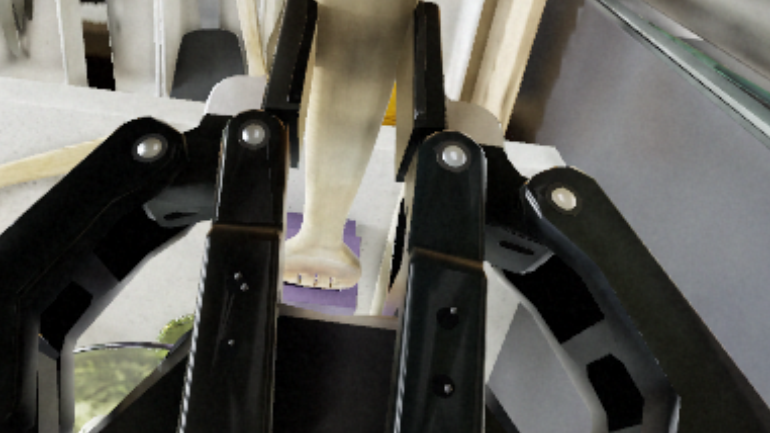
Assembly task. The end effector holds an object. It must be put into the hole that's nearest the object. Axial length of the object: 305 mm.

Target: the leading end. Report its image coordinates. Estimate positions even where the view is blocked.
[315, 284]
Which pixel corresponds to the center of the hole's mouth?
[306, 281]
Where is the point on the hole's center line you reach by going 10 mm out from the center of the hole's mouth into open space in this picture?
[307, 278]
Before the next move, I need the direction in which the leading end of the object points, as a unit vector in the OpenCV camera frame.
[-0.02, 0.49, 0.87]
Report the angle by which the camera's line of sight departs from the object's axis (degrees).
13.1 deg
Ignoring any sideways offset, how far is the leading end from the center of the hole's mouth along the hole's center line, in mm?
Hard to tell from nearly end-on: about 0 to 30 mm. A side view would help.
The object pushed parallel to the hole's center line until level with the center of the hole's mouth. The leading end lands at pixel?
[314, 287]
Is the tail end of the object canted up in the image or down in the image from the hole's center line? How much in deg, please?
Down, 0.5 deg
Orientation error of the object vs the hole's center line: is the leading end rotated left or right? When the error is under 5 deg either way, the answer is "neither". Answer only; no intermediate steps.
neither
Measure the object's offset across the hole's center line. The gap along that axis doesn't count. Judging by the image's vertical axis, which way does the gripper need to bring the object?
Up
